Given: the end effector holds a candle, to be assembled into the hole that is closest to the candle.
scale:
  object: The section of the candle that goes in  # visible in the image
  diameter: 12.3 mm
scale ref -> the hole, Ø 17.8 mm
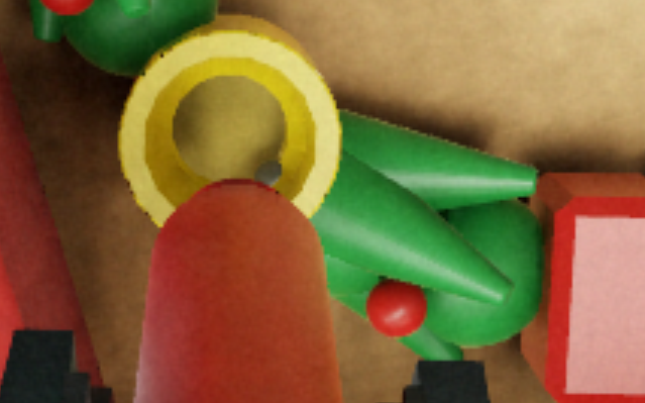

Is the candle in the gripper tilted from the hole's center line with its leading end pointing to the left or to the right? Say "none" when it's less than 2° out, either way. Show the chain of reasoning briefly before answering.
Leading end at [237, 234]
30 mm back along its center line: [237, 344]
If it were straight, that would be at [241, 295]
The difference has a component of 2.6 px to the left
At about 12.11 px/mm, that's 2.6 / 12.11 = 0.2 mm
Its tail end leans asin(0.2 / 30) = 0° that way
Answer: none
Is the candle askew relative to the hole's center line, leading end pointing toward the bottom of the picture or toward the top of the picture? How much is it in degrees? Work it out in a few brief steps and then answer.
Leading end at [237, 234]
30 mm back along its center line: [237, 344]
If it were straight, that would be at [241, 295]
The difference has a component of 49.7 px toward the bottom of the picture
At about 11.83 px/mm, that's 49.7 / 11.83 = 4.2 mm
Its tail end leans asin(4.2 / 30) = 8° that way, so its leading end points toward the top of the picture
Answer: Up, 8°
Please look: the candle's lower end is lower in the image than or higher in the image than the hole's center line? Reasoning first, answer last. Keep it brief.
Leading end at [237, 234], hole at [229, 142]
Gap along the axis ≈ 25.2 mm
Pushed straight in, it lands at [234, 195]
Its miss has a component of 52.4 px toward the bottom of the picture
Scale that way ≈ 9.2 px/mm
Offset = 52.4 / 9.2 = 5.7 mm
Answer: Lower
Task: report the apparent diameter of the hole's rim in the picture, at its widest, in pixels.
173 px
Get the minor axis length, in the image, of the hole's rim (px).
169 px
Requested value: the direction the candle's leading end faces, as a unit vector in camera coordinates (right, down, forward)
[0.05, -0.36, 0.93]
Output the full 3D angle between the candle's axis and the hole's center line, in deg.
8°
